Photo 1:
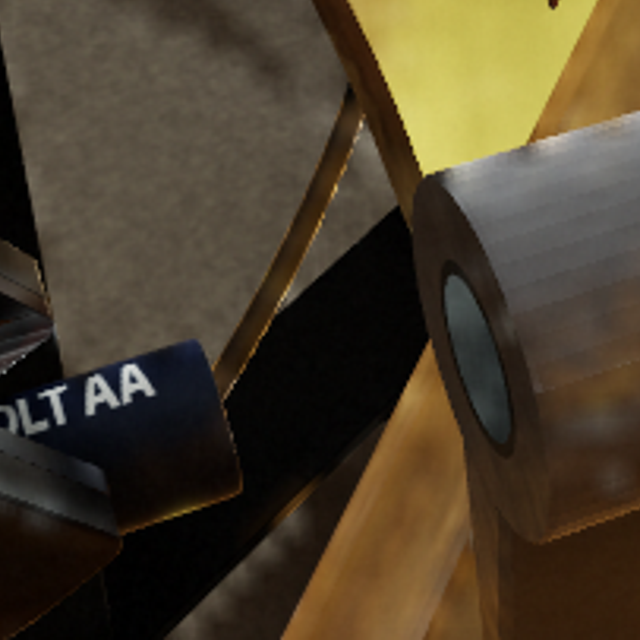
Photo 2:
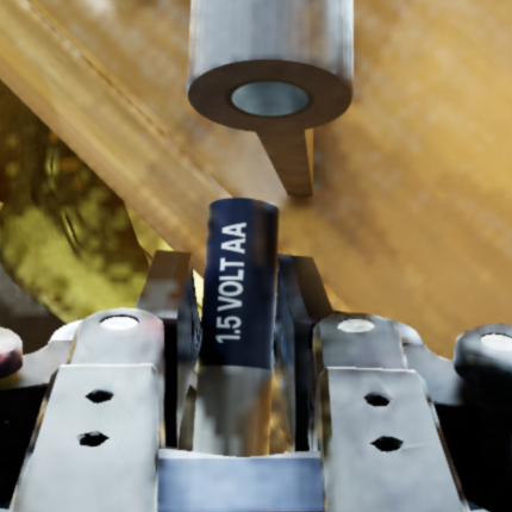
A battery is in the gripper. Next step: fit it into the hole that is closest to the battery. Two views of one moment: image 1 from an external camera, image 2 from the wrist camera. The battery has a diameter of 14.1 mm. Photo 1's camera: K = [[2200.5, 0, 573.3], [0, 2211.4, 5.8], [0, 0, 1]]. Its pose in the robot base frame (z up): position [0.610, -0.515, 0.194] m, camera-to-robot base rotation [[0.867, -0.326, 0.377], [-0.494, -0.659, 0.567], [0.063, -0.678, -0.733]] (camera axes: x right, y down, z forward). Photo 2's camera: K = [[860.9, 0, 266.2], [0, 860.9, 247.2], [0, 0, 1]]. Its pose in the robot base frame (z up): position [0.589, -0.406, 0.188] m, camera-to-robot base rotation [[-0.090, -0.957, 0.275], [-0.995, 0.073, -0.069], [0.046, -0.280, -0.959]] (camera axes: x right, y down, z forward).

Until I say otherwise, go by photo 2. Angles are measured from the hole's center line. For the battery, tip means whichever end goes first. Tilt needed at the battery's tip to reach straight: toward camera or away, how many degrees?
Away, 3°
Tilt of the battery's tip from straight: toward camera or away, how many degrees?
Toward, 3°
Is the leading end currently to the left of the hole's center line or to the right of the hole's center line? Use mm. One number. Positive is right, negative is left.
-5
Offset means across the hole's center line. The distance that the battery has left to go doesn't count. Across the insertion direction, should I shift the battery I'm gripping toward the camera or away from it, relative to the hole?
I should shift it toward the camera.
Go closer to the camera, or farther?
Closer.
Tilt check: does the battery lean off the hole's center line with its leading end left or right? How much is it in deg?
Right, 1°
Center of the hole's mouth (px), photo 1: (476, 359)
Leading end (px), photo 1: (222, 413)
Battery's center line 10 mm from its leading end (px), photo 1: (110, 450)
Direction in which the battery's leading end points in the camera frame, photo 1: [0.93, -0.27, 0.26]
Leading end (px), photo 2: (244, 206)
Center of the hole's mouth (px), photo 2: (269, 99)
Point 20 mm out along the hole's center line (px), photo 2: (267, 192)
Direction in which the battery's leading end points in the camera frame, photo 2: [0.05, -0.97, 0.23]
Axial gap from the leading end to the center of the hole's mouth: 22 mm
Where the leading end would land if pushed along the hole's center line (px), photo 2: (247, 104)
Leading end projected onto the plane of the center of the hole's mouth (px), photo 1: (457, 338)
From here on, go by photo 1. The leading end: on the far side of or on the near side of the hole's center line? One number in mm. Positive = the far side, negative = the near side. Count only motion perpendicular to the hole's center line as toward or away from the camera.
5
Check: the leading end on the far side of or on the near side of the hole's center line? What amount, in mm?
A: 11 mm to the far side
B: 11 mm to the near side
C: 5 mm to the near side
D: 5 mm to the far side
D
